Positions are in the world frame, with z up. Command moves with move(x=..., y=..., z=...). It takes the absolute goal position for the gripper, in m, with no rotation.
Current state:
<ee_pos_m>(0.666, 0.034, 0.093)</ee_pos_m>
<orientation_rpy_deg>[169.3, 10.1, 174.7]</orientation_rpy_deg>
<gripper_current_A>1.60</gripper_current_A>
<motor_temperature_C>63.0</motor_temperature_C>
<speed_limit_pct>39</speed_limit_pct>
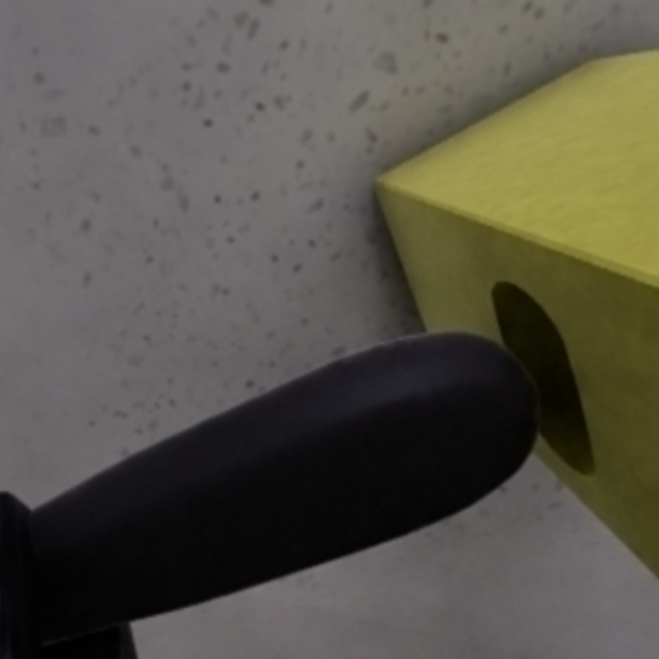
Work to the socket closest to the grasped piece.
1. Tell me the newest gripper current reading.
1.60 A
